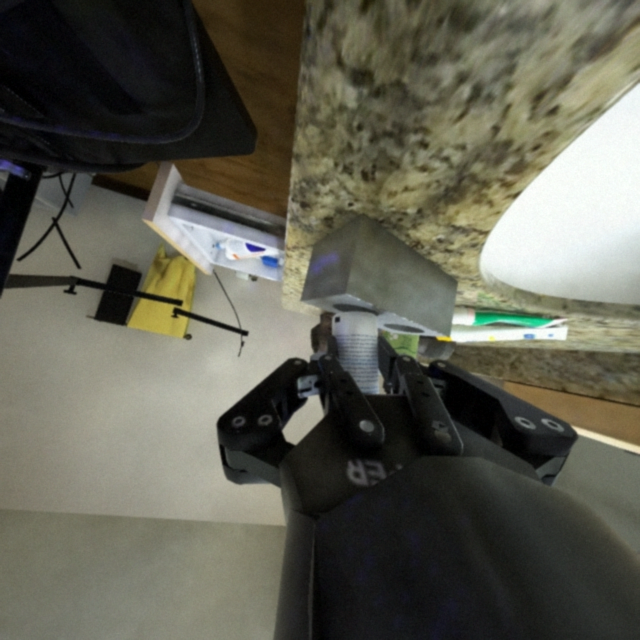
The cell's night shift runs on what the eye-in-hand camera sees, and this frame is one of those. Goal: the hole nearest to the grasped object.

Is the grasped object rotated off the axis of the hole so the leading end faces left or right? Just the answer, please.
Left
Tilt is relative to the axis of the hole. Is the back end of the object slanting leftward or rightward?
It slants rightward.
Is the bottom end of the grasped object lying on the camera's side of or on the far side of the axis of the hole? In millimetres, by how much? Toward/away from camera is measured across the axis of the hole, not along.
Can't tell exactly from this view: probably between 18 mm to the camera's side and 0 mm. I'd look again from closer, or from another side.
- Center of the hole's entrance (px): (355,310)
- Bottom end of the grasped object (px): (354,315)
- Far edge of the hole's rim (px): (354,314)
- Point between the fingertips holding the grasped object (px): (354,345)
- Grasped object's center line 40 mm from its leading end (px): (354,362)
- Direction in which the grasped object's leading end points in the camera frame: [0.02, -0.99, 0.17]
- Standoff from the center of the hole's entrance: 5 mm
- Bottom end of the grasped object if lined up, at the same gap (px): (354,315)
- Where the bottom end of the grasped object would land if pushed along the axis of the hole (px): (355,310)
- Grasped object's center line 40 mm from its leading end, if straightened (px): (344,361)
